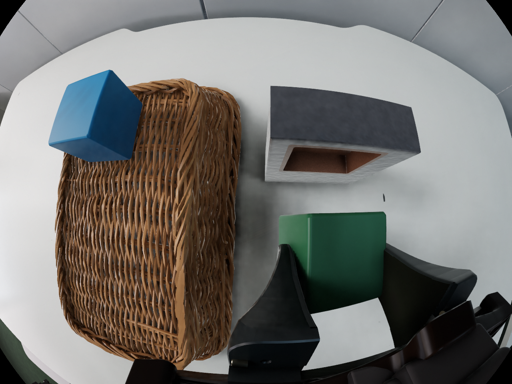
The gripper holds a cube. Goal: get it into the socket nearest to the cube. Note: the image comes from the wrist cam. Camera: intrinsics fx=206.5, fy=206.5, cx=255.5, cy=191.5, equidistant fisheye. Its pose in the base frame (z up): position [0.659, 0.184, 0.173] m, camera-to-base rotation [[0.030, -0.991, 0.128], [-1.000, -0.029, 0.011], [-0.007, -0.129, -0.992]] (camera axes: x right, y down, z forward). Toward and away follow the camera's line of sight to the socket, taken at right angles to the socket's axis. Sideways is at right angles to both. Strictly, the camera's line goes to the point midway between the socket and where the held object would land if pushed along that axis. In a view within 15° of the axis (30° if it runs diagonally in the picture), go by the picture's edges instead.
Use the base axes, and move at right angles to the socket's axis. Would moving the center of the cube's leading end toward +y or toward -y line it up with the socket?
-y
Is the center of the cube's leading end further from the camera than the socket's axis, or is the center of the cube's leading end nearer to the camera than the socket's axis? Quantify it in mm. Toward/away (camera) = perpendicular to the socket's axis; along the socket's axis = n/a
Unclear from this view: probably between 12.0 mm nearer and 1.0 mm nearer. I'd look again from closer, or from another side.
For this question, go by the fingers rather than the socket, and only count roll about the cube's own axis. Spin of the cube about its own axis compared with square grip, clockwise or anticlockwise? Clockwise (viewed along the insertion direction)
clockwise
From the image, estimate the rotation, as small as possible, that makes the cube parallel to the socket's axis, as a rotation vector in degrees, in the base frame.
[0, 0, -2]
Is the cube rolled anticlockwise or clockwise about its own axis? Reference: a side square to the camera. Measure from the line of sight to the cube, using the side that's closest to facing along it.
clockwise
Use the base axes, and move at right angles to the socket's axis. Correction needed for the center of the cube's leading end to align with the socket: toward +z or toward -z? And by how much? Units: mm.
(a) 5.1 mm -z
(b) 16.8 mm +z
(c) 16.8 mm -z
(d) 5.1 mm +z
a
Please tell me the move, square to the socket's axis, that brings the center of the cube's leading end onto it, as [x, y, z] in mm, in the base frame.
[0.0, -1.3, -5.1]
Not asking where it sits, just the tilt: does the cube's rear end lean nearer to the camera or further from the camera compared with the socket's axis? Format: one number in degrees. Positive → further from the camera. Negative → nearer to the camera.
1
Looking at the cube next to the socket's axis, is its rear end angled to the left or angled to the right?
right
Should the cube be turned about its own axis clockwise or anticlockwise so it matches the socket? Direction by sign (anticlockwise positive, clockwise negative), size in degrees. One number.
11
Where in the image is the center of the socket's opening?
[327, 163]
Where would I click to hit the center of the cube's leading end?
[328, 214]
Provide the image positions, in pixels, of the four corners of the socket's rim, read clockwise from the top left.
[294, 146], [382, 154], [347, 173], [282, 170]
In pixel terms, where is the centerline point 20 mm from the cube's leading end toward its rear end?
[328, 247]
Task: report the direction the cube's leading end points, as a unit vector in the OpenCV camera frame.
[0.00, -0.99, 0.13]
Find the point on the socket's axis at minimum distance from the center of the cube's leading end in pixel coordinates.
[328, 214]
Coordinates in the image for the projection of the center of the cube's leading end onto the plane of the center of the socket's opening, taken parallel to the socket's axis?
[327, 160]
